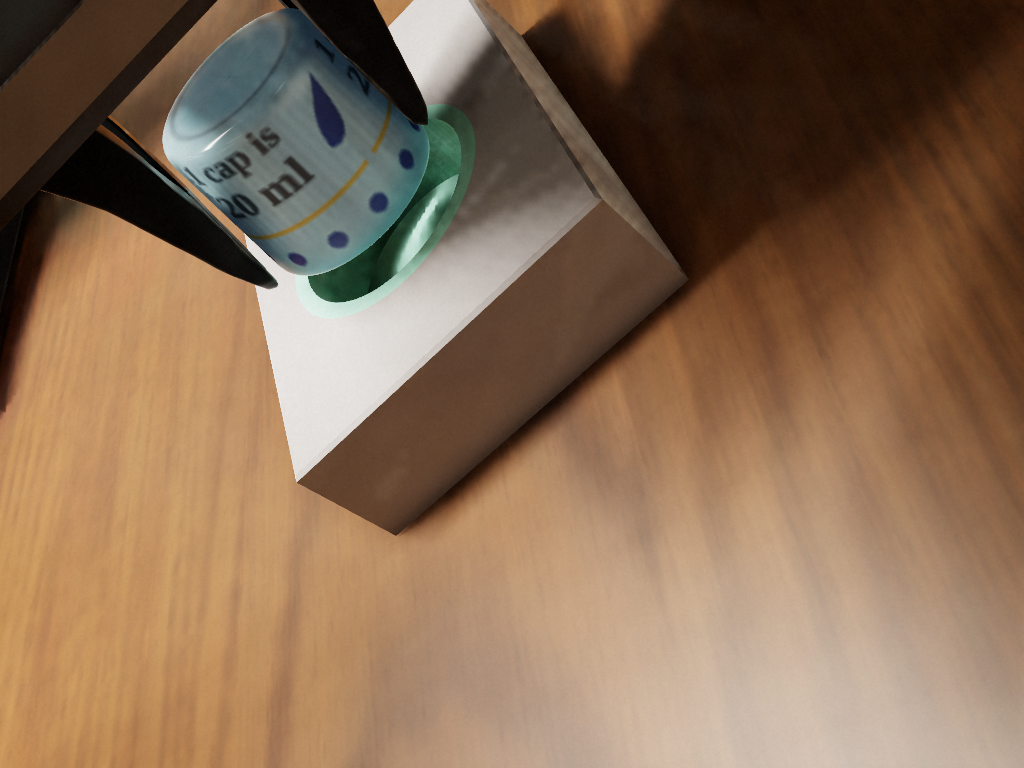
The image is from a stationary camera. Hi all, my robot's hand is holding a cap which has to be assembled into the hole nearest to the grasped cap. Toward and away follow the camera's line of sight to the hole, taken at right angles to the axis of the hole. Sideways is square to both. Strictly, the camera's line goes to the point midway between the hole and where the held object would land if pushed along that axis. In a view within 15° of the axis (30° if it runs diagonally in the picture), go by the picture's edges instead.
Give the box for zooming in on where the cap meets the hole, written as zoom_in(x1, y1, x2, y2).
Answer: zoom_in(140, 40, 550, 450)
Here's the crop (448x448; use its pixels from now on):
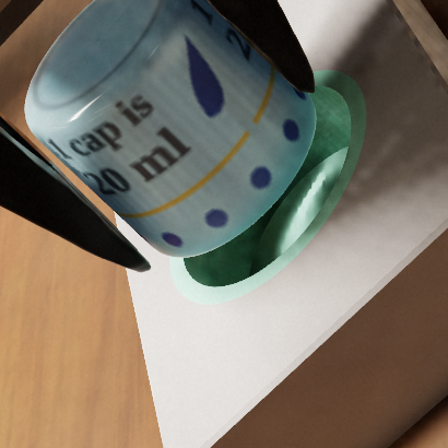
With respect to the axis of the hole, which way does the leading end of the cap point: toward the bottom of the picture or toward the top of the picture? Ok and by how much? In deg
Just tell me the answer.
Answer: 6 degrees down
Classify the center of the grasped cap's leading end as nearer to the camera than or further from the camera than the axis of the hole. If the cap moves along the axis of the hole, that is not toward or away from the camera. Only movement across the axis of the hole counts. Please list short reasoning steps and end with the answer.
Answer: Leading end at (234, 173), hole at (263, 184)
Gap along the axis ≈ 4.1 mm
Pushed straight in, it lands at (252, 187)
Its miss has a component of 6.0 px further from the camera
Scale that way ≈ 3.04 px/mm
Offset = 6.0 / 3.04 = 2.0 mm
Final answer: further
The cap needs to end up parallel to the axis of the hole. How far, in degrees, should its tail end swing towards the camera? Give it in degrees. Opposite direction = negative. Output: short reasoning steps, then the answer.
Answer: If it were straight, the cap would be seen about 63° from end-on
It's seen about 62° from end-on
Its tail end leans 63 - 62 = 1° nearer to the camera, so its leading end points further from the camera
Final answer: -1
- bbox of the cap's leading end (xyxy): [153, 89, 320, 262]
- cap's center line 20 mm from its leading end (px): (146, 88)
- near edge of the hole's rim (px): (311, 221)
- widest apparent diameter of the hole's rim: 236 px
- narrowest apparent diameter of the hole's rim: 114 px
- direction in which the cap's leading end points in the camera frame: [0.57, 0.53, 0.63]
